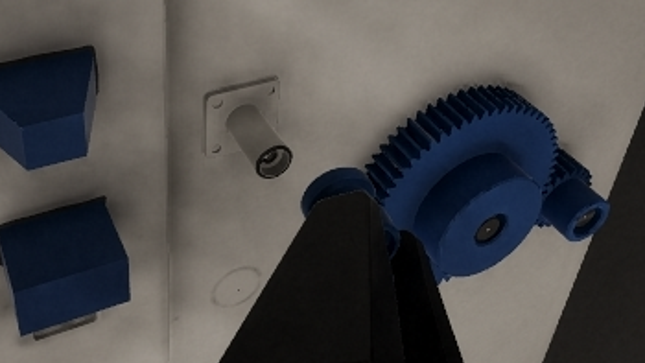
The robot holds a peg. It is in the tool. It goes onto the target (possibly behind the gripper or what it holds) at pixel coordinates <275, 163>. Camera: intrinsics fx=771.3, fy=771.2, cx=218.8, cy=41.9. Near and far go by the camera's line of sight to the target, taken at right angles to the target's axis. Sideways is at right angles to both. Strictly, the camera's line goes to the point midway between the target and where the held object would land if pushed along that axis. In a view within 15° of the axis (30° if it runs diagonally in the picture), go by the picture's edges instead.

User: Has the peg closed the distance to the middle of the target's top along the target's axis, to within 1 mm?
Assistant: no

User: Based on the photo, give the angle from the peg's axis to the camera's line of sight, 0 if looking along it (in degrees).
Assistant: 49.9°

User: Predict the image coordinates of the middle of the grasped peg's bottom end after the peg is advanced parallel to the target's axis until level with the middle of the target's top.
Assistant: [300, 151]

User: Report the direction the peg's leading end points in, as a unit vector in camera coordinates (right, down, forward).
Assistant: [-0.27, -0.52, 0.81]

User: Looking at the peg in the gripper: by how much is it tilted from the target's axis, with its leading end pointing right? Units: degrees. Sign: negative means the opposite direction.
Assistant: +7.1

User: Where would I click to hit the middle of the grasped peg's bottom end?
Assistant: [334, 194]

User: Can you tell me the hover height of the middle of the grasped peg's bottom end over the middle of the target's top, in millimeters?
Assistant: 13.7 mm
